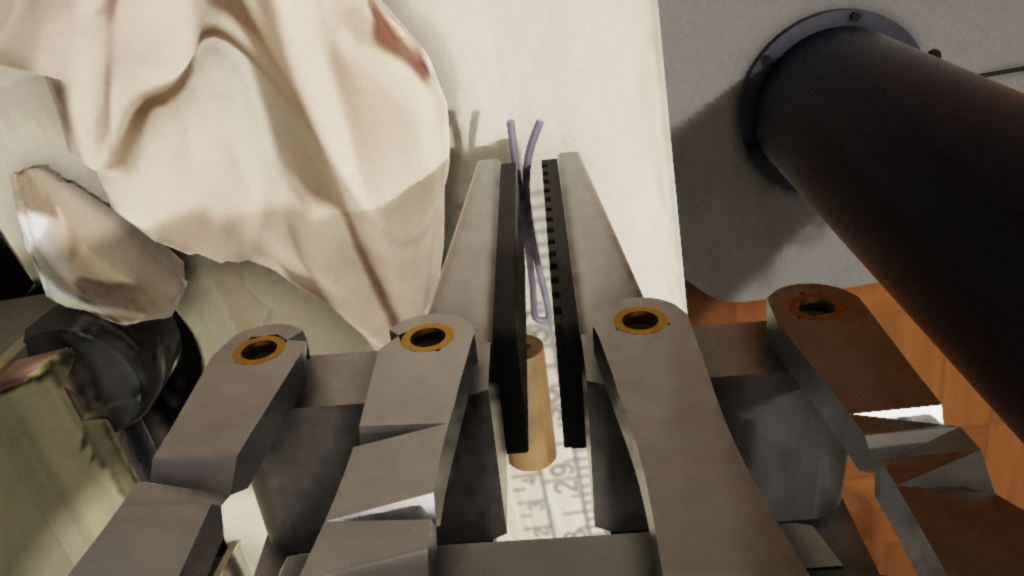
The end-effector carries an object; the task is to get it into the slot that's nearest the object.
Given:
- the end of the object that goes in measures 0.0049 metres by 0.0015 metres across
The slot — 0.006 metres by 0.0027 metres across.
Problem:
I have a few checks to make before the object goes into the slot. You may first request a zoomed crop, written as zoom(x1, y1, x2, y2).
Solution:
zoom(460, 170, 650, 360)
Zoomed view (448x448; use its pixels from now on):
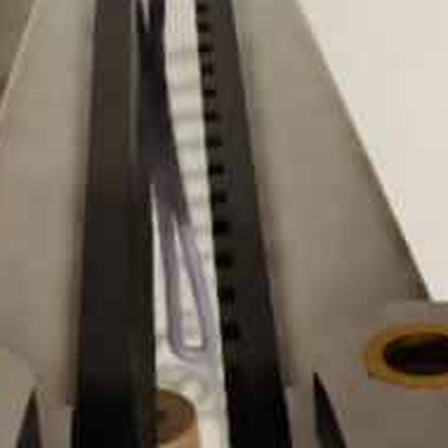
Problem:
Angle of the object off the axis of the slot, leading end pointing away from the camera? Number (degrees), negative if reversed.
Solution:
11
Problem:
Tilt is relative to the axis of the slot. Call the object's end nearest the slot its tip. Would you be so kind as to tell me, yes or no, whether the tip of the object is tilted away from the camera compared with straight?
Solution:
Yes
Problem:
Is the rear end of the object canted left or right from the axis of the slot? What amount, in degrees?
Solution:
Left, 1°
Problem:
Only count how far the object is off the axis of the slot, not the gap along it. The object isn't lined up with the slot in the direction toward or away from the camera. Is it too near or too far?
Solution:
Too far
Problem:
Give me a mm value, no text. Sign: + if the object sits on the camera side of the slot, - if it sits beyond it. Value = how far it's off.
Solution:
-5.8
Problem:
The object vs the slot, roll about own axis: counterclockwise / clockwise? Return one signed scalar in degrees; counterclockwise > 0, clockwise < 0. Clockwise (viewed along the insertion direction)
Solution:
0
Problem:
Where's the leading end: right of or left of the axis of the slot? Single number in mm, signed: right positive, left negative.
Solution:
6.5
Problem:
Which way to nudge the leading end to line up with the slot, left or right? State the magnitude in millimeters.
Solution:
Left, 6.5 mm
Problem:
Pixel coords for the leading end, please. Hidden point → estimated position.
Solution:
[196, 360]
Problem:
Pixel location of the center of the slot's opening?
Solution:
[135, 418]
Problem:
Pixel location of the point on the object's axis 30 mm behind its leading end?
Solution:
[161, 100]
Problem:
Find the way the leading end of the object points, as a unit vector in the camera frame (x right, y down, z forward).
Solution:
[0.13, 0.78, 0.61]
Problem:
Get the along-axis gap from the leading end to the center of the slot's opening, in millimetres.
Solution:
2.1 mm
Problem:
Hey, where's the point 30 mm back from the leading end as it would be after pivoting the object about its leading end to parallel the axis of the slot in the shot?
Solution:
[162, 70]
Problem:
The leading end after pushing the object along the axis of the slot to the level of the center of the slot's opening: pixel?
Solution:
[198, 379]
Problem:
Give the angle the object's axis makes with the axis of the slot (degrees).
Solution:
11°
